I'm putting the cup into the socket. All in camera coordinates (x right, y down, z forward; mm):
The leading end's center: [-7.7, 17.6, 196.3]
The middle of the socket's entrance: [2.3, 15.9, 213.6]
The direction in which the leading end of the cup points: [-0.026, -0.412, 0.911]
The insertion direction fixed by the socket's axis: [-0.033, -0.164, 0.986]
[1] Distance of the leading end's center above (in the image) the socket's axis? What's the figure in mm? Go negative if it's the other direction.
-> 1

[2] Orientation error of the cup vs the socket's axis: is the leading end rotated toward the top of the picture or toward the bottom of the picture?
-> Up

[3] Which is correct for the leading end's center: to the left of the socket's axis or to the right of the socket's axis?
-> Left
